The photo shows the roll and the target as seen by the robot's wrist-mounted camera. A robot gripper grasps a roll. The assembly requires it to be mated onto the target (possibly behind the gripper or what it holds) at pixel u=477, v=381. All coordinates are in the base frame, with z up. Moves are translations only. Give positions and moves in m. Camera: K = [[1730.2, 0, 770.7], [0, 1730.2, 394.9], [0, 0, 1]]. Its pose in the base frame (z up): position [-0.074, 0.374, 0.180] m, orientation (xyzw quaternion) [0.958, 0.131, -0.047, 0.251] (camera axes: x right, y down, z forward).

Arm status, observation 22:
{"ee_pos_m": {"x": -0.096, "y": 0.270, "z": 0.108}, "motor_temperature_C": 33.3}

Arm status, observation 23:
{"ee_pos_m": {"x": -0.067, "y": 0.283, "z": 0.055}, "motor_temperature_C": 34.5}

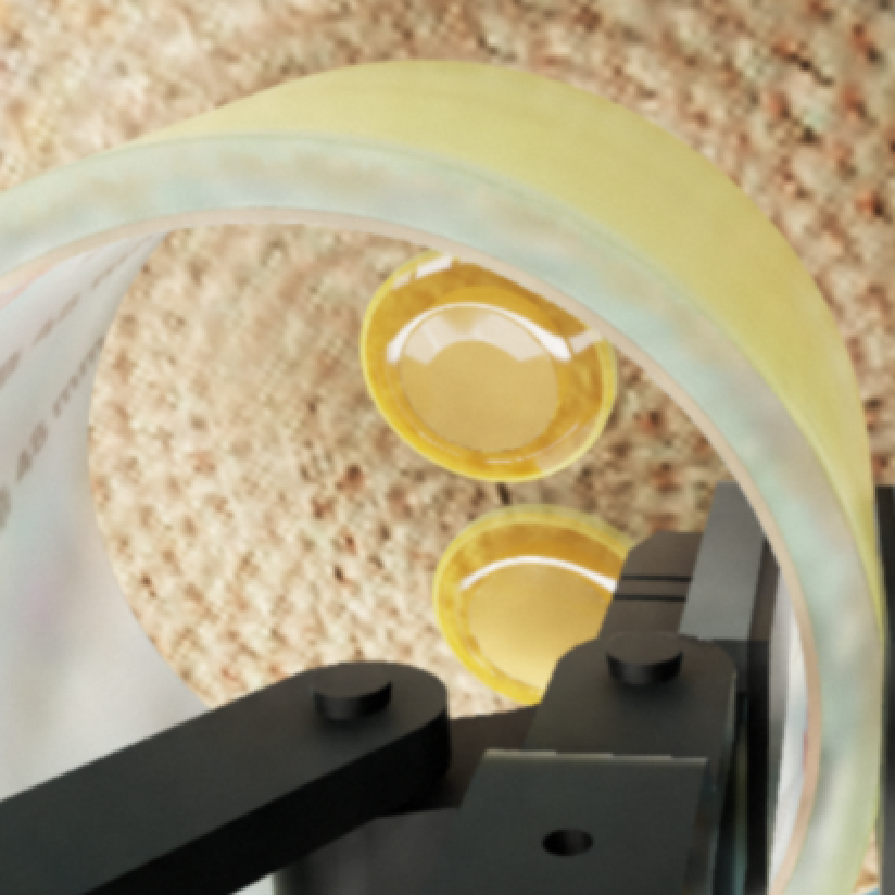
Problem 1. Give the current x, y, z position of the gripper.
{"x": -0.067, "y": 0.283, "z": 0.055}
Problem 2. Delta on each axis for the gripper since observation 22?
{"x": 0.029, "y": 0.013, "z": -0.053}
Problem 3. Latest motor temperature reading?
34.5 C
